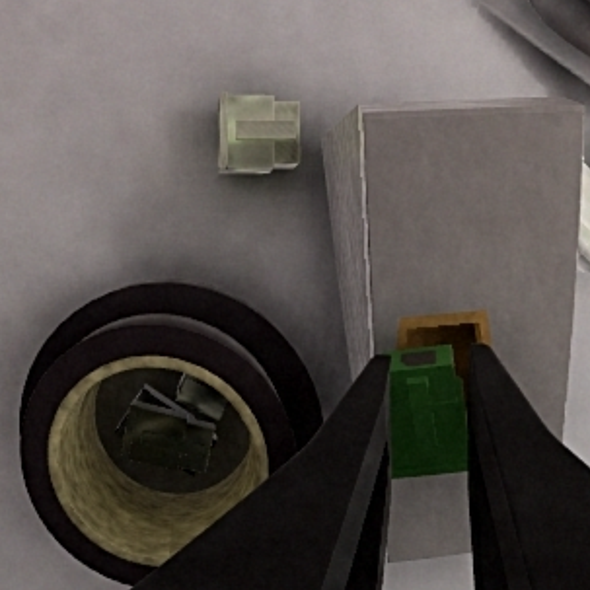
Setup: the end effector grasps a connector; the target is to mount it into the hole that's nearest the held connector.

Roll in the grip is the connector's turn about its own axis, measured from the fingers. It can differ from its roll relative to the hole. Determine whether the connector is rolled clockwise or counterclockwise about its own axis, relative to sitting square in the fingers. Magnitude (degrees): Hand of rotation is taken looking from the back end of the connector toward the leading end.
Counterclockwise, 7.8°
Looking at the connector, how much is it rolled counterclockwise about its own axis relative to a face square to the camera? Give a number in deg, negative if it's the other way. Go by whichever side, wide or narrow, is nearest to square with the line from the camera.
+9.2
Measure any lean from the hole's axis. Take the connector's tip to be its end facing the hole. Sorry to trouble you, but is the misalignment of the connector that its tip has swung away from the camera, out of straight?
Yes
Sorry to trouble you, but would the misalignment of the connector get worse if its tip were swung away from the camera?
Yes
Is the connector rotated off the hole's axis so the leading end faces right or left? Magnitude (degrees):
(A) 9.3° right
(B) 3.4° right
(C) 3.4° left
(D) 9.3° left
A
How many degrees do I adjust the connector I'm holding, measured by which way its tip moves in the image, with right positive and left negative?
-9.3°
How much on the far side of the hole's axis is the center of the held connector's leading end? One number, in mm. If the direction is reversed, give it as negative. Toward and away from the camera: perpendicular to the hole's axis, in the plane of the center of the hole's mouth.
+1
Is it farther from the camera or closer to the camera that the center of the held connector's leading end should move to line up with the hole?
Closer
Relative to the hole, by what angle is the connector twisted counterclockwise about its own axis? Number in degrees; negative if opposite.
+6.6
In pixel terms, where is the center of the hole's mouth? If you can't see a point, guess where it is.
[444, 379]
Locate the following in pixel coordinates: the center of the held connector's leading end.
[424, 397]
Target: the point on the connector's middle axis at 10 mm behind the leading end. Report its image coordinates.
[423, 428]
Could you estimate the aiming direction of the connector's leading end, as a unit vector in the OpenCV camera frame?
[0.02, -0.26, 0.96]
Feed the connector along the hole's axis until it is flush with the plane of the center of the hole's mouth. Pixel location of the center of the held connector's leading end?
[422, 391]
